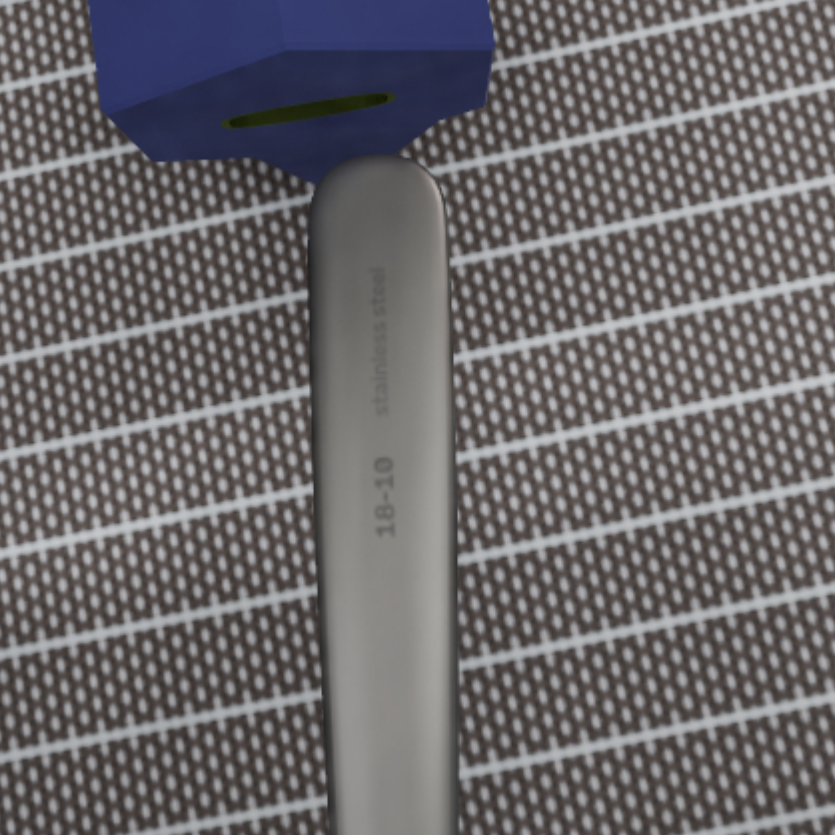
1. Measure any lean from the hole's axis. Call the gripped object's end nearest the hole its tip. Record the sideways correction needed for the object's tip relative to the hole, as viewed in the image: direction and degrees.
Left, 7°

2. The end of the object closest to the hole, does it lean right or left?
It leans right.

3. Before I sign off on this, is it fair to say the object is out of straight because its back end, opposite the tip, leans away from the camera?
No

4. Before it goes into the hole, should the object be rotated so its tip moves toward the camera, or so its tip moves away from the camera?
It should be rotated so its tip moves toward the camera.

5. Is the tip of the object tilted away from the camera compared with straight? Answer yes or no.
yes

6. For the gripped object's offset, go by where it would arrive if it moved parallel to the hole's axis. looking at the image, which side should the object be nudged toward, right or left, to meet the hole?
left

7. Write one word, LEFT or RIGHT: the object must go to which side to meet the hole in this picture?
LEFT

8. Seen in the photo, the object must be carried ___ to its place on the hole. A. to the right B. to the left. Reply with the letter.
B

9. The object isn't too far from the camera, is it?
No, it isn't.
